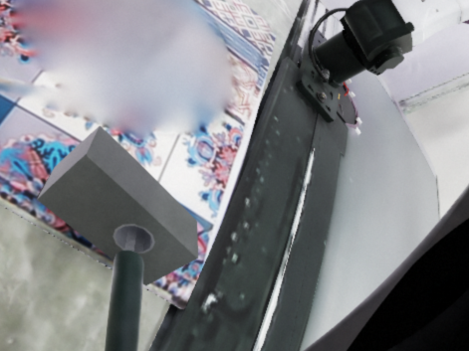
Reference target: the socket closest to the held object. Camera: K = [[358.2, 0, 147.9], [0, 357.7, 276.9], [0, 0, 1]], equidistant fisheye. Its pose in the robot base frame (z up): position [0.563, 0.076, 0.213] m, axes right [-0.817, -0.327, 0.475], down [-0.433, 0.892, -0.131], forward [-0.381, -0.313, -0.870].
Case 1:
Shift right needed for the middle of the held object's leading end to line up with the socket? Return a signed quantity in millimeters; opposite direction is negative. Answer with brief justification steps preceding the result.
Leading end at (129, 256), socket at (133, 239)
Gap along the axis ≈ 12.2 mm
Pushed straight in, it lands at (132, 238)
Its miss has a component of 1.3 px left
Scale that way ≈ 2.17 px/mm
Offset = 1.3 / 2.17 = 0.6 mm
=> +0.6

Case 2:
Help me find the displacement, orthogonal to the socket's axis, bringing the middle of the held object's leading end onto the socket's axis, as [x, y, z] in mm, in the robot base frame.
[-0.8, 0.1, -0.1]

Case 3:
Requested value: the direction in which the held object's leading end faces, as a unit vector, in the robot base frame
[-0.02, -0.82, -0.57]

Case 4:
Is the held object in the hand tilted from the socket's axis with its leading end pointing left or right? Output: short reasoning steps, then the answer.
Leading end at (129, 256)
30 mm back along its center line: (125, 305)
If it were straight, that would be at (121, 311)
The difference has a component of 3.2 px right
At about 2.65 px/mm, that's 3.2 / 2.65 = 1.2 mm
Its back end leans asin(1.2 / 30) = 2° that way, so its leading end points left
=> left

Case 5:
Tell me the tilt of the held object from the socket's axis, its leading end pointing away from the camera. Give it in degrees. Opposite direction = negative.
+8

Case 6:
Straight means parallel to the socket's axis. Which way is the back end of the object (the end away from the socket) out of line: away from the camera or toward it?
Toward it

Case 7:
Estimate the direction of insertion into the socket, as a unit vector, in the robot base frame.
[0.00, -0.89, -0.45]

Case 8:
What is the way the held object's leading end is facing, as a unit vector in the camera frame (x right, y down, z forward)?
[0.02, -0.65, 0.76]

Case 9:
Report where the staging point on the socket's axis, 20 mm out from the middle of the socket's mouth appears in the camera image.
(129, 270)

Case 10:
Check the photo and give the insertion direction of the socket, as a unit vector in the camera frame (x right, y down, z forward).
[0.08, -0.74, 0.67]

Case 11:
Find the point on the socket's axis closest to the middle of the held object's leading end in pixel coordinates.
(131, 257)
